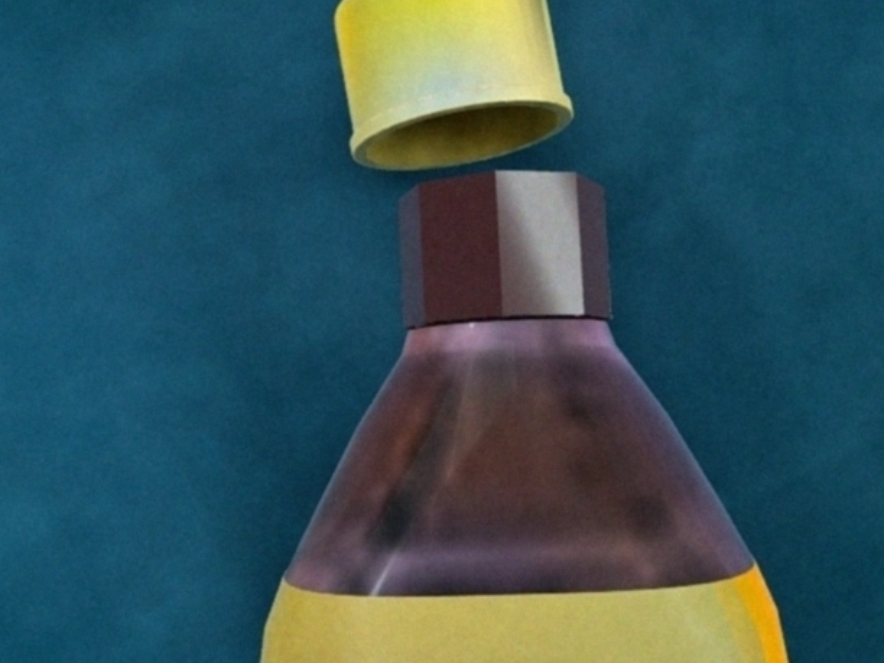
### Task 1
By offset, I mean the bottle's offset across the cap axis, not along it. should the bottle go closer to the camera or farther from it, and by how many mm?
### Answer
farther from the camera, 11.8 mm
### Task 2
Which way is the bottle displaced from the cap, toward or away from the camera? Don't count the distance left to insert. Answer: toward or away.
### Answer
toward
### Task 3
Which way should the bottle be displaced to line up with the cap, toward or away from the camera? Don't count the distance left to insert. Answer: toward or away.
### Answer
away
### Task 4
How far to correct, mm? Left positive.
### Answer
3.7 mm
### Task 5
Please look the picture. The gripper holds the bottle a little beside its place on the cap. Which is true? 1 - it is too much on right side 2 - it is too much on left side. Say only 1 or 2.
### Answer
1
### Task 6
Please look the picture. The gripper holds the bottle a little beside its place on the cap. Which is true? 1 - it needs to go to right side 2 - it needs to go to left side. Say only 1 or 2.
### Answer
2
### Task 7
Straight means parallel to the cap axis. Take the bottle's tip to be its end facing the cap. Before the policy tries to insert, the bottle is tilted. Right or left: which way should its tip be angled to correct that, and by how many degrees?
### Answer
Left, 8 degrees
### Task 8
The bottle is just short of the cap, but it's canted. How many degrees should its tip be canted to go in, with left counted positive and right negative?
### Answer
+8°
